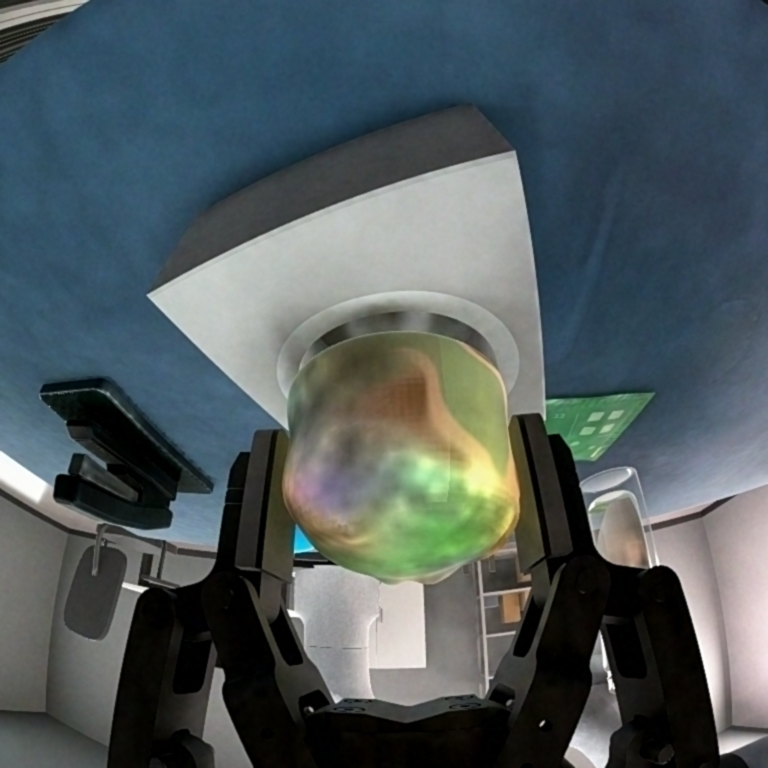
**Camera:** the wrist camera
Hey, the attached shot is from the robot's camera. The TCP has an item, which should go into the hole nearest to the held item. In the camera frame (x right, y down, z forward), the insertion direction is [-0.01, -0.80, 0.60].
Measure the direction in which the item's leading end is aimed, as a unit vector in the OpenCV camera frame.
[-0.02, -0.79, 0.61]
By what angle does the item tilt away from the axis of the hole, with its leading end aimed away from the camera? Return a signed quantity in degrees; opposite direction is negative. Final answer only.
+0.9
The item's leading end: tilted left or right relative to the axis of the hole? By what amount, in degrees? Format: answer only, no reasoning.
0.4 deg left
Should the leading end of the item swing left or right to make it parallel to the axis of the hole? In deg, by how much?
0.4 deg right
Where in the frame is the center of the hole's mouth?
(398, 383)
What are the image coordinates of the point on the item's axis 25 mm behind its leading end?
(399, 479)
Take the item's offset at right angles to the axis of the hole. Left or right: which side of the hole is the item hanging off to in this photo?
left
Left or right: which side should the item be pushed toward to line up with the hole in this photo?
right
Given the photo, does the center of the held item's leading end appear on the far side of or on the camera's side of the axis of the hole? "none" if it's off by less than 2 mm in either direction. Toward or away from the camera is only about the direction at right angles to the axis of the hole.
Camera's side
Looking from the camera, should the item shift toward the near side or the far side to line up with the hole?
Far side
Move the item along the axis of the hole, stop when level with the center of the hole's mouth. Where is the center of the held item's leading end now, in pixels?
(395, 374)
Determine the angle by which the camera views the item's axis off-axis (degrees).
54.9
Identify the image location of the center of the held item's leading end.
(396, 399)
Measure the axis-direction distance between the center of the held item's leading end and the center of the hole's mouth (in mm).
9
